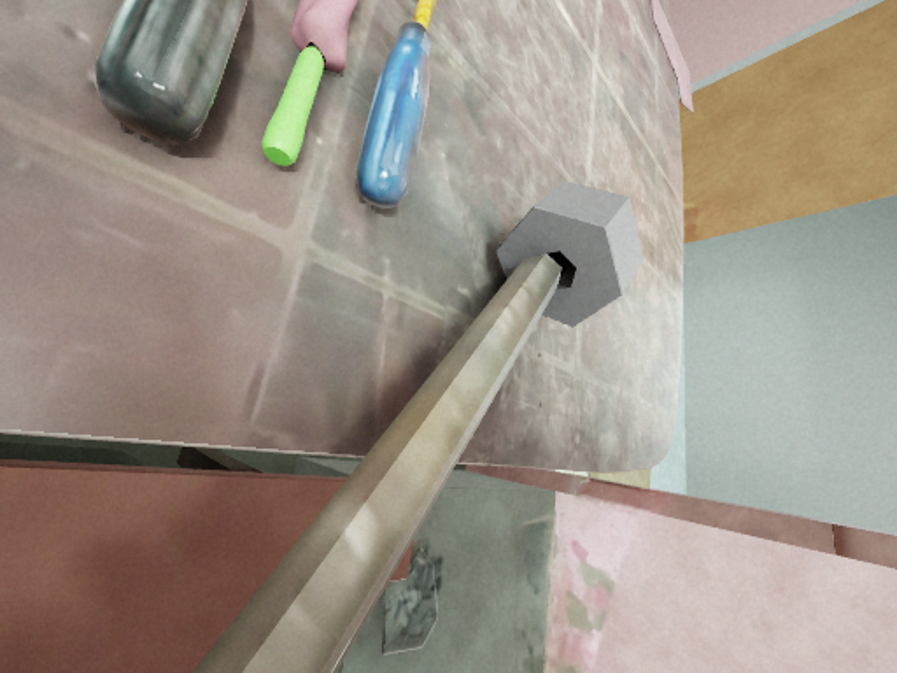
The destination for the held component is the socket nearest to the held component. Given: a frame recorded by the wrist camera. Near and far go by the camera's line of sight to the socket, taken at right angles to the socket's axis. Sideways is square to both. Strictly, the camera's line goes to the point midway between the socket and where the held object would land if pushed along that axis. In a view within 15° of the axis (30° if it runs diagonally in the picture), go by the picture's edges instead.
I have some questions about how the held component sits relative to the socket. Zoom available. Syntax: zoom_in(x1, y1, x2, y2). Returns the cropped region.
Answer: zoom_in(440, 200, 620, 380)
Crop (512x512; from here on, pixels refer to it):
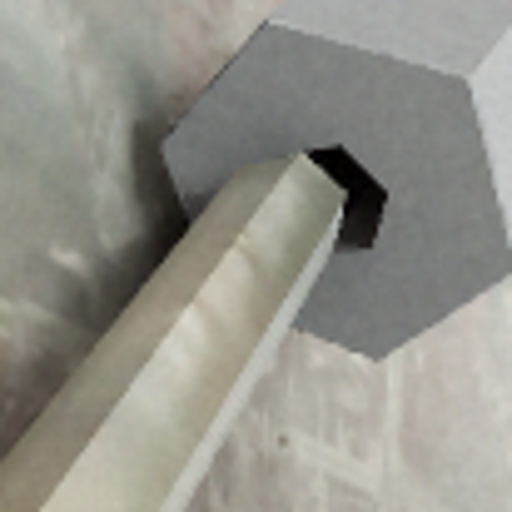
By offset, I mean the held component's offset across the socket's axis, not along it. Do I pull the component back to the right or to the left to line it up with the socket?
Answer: right
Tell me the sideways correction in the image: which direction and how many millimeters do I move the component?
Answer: Right, 4.8 mm
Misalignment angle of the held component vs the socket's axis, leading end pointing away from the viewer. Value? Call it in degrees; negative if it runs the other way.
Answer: 7
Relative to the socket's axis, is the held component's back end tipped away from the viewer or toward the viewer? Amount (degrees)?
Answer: Toward, 7 deg
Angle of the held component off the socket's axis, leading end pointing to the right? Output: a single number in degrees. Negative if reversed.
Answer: -4
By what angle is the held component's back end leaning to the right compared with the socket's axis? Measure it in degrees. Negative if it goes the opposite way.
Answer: 4
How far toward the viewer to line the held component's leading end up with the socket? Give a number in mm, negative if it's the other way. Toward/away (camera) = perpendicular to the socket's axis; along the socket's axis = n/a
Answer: 2.4
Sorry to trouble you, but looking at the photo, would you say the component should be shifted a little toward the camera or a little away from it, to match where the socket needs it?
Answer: toward
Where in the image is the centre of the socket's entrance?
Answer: [325, 203]
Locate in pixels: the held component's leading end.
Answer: [290, 202]
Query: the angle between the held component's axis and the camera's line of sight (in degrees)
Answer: 29 deg
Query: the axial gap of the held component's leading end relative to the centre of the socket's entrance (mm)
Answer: 3.2 mm
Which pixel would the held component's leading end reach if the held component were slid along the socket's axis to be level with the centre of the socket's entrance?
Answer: [297, 194]
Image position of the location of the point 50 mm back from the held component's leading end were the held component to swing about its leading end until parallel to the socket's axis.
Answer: [154, 355]
